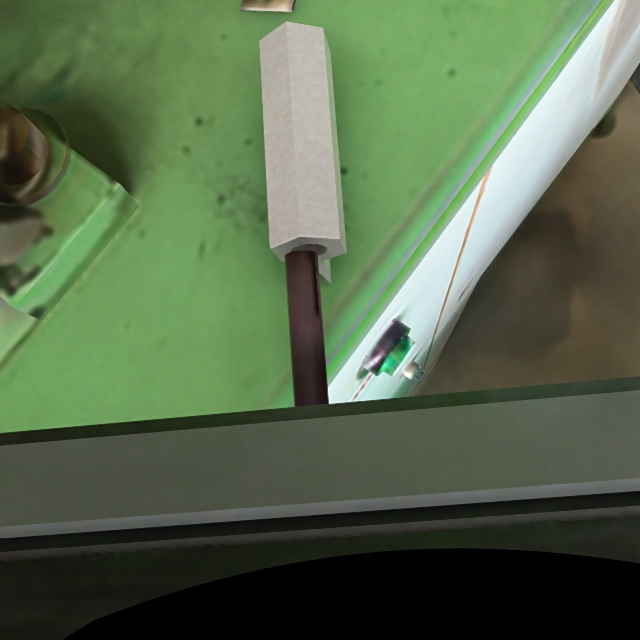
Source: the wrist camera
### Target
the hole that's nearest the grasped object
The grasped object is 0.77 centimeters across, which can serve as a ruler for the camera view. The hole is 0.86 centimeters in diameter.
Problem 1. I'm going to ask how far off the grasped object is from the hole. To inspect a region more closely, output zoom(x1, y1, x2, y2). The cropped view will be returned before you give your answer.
zoom(190, 240, 390, 440)
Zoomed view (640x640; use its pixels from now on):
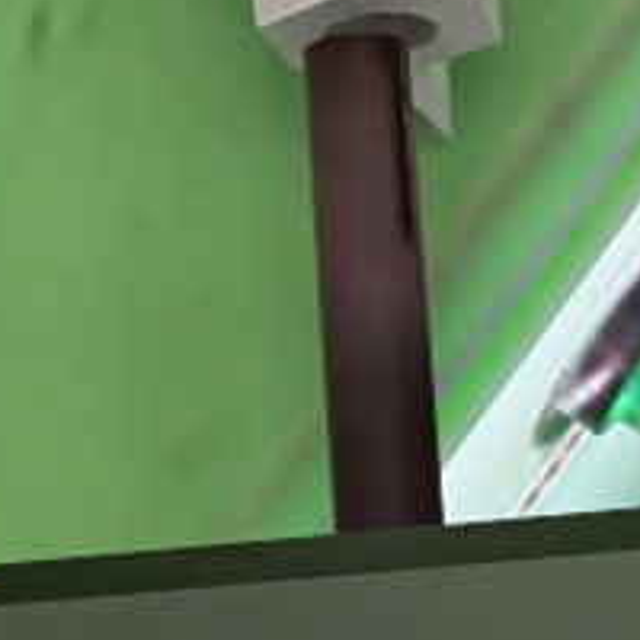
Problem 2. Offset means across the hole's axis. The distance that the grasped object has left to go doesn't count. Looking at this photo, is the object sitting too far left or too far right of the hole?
It's sitting too far left.
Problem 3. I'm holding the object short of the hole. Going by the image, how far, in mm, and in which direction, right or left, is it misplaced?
2 mm, left
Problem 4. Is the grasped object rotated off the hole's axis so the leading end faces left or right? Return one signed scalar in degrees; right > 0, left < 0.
0
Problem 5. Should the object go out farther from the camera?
Yes
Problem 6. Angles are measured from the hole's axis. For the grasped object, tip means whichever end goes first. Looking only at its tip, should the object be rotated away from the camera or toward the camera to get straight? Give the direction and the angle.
Away from the camera, 4°
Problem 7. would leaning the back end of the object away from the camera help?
no
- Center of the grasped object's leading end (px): (354,48)
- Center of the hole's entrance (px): (381,34)
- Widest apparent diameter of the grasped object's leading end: 107 px
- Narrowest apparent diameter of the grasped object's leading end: 31 px
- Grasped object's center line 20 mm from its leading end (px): (374,327)
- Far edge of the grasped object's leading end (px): (356,63)
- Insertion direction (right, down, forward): [-0.07, -0.97, 0.25]
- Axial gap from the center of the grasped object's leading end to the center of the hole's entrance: 2 mm
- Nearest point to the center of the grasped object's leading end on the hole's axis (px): (383,63)
